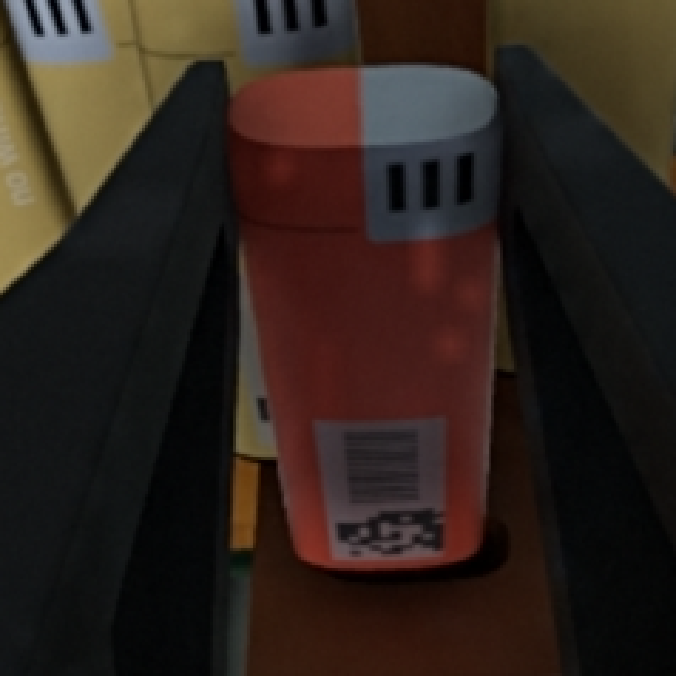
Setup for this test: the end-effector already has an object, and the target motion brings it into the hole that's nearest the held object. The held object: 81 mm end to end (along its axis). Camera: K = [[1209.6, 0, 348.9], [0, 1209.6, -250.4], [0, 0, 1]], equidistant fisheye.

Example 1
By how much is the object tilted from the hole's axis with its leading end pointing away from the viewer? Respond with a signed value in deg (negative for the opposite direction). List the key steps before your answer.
If it were straight, the object would be seen about 34° from end-on
It's seen about 28° from end-on
Its tail end leans 34 - 28 = 6° toward the viewer, so its leading end points away from the viewer
Answer: +6

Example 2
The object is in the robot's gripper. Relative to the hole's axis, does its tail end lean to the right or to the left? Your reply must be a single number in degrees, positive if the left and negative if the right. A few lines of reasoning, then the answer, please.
Leading end at [388, 539]
50 mm back along its center line: [374, 319]
If it were straight, that would be at [372, 281]
The difference has a component of 0.9 px to the right
At about 9.53 px/mm, that's 0.9 / 9.53 = 0.1 mm
Its tail end leans asin(0.1 / 50) = 0° that way
Answer: 0

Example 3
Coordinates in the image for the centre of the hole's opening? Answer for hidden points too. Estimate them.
[414, 547]

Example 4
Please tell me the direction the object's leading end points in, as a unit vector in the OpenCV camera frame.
[0.05, 0.91, 0.42]

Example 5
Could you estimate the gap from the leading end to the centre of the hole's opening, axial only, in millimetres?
2.8 mm

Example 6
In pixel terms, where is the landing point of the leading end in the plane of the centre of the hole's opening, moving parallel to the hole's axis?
[388, 550]
